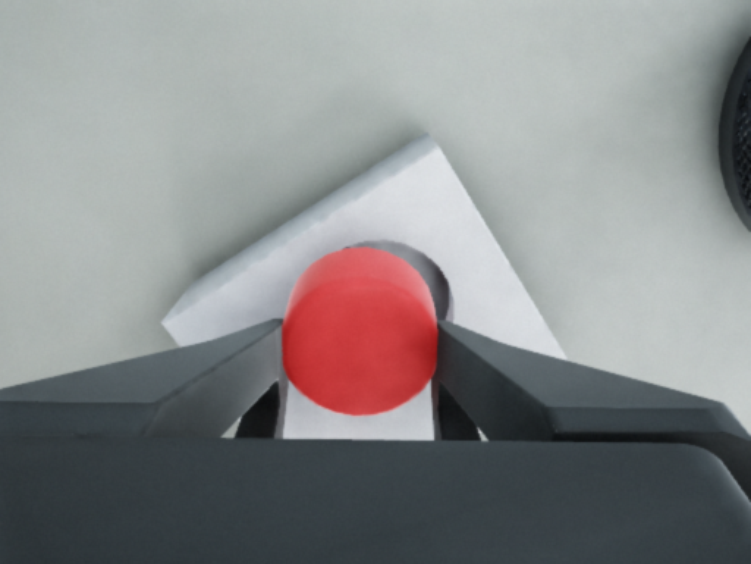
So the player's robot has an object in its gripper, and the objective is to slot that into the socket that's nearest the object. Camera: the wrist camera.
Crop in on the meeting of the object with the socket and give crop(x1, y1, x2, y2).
crop(190, 110, 560, 480)
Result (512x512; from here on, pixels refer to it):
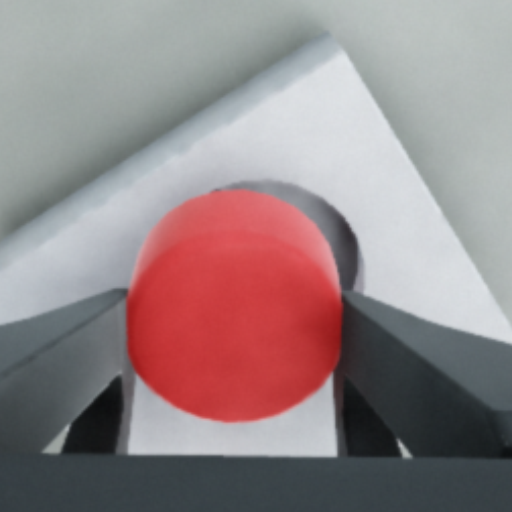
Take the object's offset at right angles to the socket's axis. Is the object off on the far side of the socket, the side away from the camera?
No
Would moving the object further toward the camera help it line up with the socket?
No
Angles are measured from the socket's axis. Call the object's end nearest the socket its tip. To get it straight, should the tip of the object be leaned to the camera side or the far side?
Lean it 6.2° to the far side.
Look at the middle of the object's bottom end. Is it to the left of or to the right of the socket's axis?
left
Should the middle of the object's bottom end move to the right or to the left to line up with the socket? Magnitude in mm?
3.9 mm right
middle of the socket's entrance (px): (261, 280)
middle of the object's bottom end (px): (235, 284)
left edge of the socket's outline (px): (156, 281)
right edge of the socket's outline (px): (365, 279)
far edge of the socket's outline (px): (261, 375)
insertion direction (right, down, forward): [-0.01, -0.30, 0.95]
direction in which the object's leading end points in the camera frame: [0.00, -0.40, 0.91]
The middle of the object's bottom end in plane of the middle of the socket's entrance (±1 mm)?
no
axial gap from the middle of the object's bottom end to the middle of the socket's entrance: 11.2 mm
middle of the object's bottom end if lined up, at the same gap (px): (262, 306)
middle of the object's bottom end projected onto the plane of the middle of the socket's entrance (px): (236, 260)
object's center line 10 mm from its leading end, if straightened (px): (235, 309)
